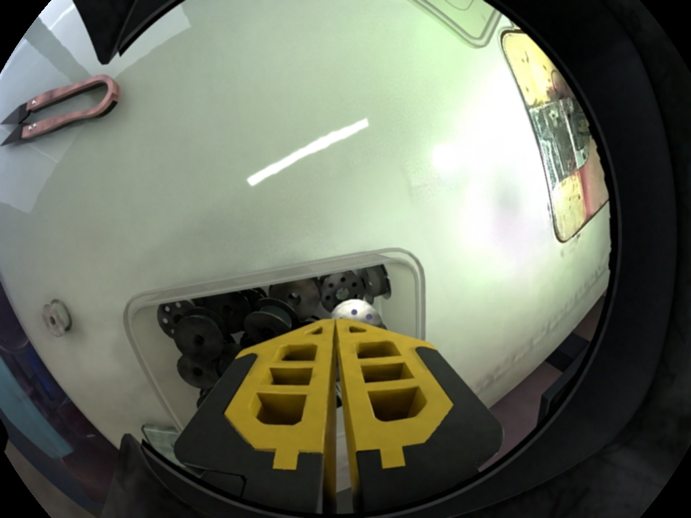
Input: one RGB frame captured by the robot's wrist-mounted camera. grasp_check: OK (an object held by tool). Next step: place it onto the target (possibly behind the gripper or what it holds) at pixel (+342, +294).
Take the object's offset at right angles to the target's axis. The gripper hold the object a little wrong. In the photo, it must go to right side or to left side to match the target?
Left side
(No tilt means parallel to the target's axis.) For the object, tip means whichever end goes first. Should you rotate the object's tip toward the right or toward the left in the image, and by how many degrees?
Toward the left, 10°
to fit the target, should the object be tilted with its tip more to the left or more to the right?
left
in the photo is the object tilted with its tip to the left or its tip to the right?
right
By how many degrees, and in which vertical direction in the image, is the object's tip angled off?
14° down
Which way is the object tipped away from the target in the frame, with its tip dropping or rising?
dropping
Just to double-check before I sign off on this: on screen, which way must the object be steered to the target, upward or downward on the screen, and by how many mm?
Upward, 8.1 mm
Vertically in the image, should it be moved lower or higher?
Higher
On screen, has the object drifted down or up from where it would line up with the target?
Down
